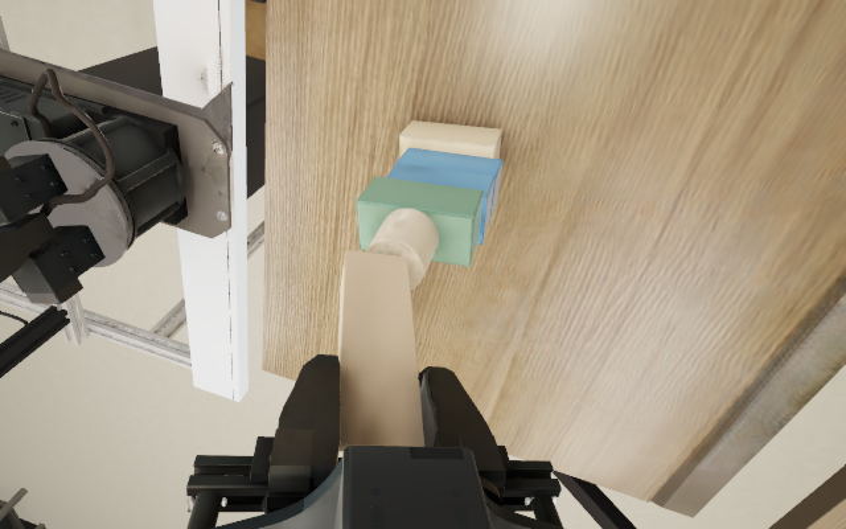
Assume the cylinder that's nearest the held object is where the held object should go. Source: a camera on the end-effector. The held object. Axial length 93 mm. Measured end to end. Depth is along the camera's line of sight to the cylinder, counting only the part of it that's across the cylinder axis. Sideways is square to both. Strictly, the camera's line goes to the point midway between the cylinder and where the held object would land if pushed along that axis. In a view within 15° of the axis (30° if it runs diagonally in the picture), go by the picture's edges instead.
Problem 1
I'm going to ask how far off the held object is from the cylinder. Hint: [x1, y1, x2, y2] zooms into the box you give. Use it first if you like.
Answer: [200, 210, 510, 520]
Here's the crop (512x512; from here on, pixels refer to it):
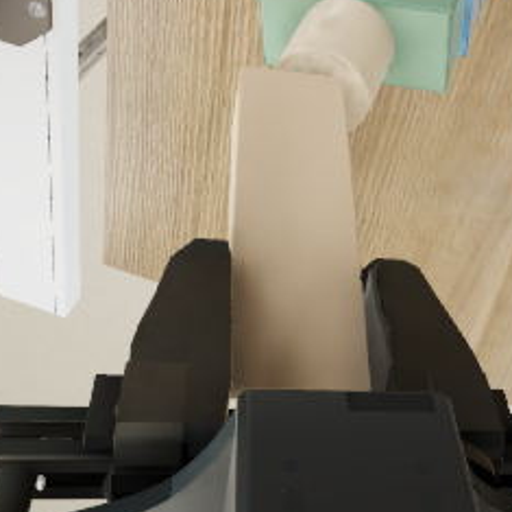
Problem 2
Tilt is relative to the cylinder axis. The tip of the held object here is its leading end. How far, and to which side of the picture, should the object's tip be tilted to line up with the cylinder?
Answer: 19° to the right
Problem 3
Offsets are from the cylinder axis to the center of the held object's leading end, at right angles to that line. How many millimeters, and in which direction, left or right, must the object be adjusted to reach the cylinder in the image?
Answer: 7.1 mm, right
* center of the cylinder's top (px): [319, 94]
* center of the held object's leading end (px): [287, 99]
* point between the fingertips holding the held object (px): [292, 284]
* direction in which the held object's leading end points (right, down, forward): [-0.10, -0.57, 0.81]
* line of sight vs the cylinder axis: 39°
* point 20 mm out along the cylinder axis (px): [296, 136]
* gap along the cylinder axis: 8.3 mm
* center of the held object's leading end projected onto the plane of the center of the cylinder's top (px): [296, 82]
